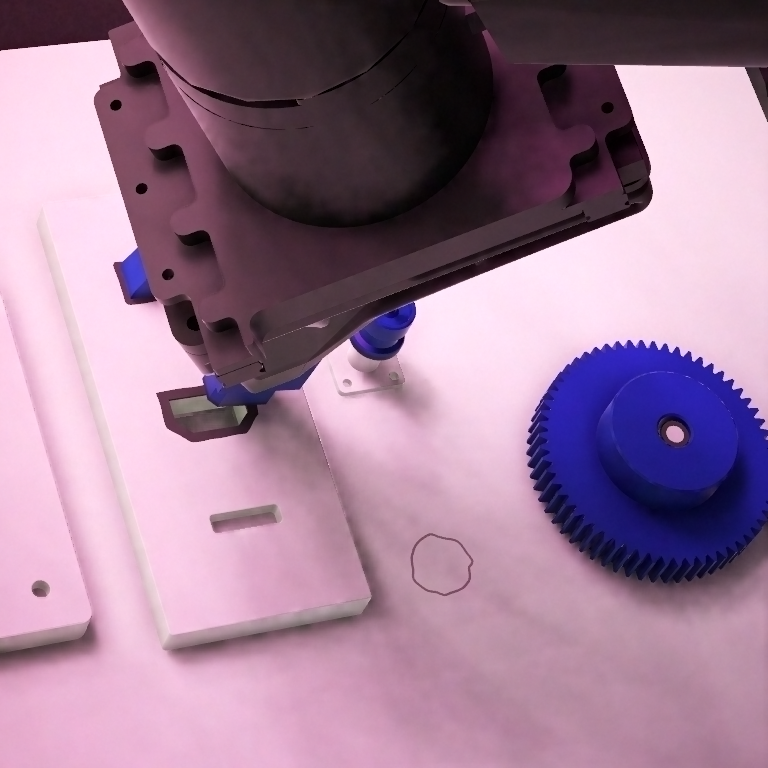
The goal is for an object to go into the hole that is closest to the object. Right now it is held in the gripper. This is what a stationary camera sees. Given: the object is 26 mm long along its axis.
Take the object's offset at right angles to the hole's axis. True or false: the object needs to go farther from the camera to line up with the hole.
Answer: False

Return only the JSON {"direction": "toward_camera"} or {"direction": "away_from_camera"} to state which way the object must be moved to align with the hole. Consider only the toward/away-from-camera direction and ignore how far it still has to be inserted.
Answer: {"direction": "toward_camera"}

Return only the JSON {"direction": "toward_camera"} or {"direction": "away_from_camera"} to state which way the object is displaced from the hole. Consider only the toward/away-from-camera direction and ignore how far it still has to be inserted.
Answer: {"direction": "away_from_camera"}

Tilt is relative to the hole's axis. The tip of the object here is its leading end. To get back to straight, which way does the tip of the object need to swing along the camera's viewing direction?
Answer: Away from the camera

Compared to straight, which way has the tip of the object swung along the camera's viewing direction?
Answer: Toward the camera

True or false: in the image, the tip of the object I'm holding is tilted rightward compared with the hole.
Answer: False

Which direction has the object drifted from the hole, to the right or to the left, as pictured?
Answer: It has drifted to the right.
